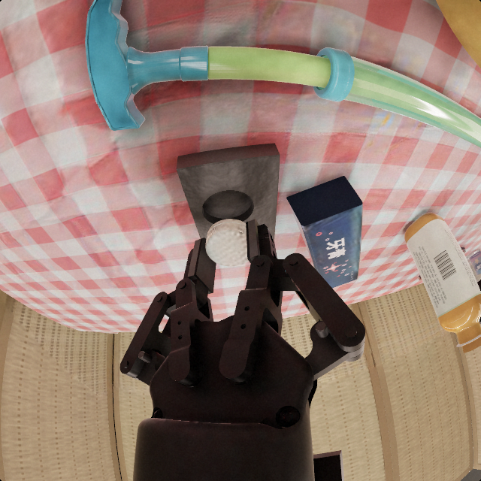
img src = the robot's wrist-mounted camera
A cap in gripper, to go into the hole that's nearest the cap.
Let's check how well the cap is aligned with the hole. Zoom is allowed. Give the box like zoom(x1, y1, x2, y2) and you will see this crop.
zoom(180, 150, 300, 270)
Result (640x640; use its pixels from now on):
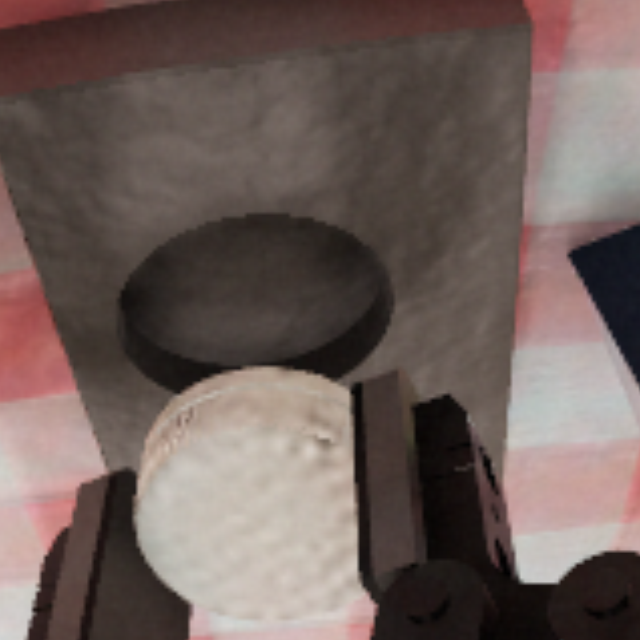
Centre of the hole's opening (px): (255, 317)
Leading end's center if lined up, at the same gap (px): (269, 428)
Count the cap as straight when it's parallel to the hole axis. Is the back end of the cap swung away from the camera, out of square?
No
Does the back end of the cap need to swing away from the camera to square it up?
Yes
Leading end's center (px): (270, 470)
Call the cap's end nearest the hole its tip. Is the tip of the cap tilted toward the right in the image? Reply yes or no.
yes
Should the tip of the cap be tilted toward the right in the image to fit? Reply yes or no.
no
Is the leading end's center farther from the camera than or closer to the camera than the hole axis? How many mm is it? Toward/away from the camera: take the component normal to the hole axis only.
Farther, 10 mm
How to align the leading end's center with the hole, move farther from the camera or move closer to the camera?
Closer
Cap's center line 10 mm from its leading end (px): (268, 519)
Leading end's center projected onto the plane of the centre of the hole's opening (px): (257, 360)
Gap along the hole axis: 20 mm
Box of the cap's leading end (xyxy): [143, 366, 398, 561]
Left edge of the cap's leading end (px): (145, 476)
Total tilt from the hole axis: 16 deg
